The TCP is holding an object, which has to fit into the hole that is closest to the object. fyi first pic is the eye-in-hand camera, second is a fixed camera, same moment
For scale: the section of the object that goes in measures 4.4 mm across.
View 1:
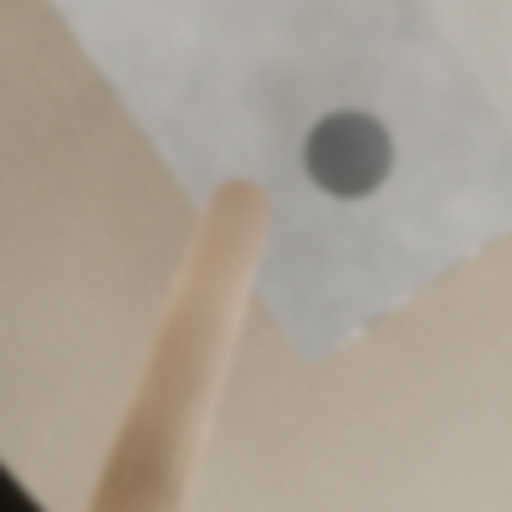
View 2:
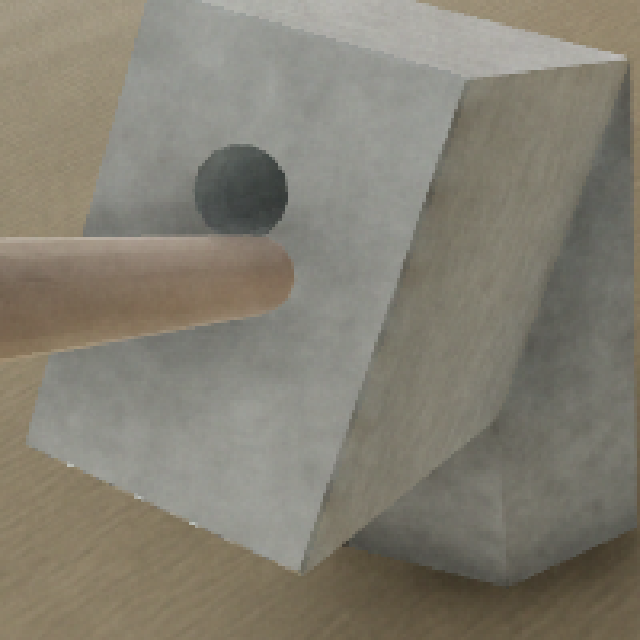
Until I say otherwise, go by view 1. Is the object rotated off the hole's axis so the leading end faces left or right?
Left

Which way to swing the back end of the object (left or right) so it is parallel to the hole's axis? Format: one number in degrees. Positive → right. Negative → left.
-4

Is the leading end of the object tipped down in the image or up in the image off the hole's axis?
Up

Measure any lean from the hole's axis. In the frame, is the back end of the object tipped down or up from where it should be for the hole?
down

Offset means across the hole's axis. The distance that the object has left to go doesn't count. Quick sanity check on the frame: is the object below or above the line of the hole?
Below

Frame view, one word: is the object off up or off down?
down
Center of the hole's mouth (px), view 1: (348, 154)
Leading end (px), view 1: (240, 206)
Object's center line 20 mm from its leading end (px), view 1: (204, 313)
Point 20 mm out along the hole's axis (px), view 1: (299, 225)
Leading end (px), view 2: (261, 274)
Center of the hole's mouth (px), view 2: (240, 192)
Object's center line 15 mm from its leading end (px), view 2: (144, 285)
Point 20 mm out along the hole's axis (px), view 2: (75, 231)
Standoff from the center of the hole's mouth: 8 mm
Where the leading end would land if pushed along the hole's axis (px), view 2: (317, 254)
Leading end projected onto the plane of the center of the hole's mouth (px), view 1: (262, 177)

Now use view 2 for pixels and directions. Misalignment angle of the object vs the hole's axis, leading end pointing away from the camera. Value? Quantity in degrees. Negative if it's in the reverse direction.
4

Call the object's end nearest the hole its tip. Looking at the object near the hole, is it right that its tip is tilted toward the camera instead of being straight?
No

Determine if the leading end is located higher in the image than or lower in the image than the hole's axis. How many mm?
4 mm lower

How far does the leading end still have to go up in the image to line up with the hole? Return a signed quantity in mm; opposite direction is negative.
4
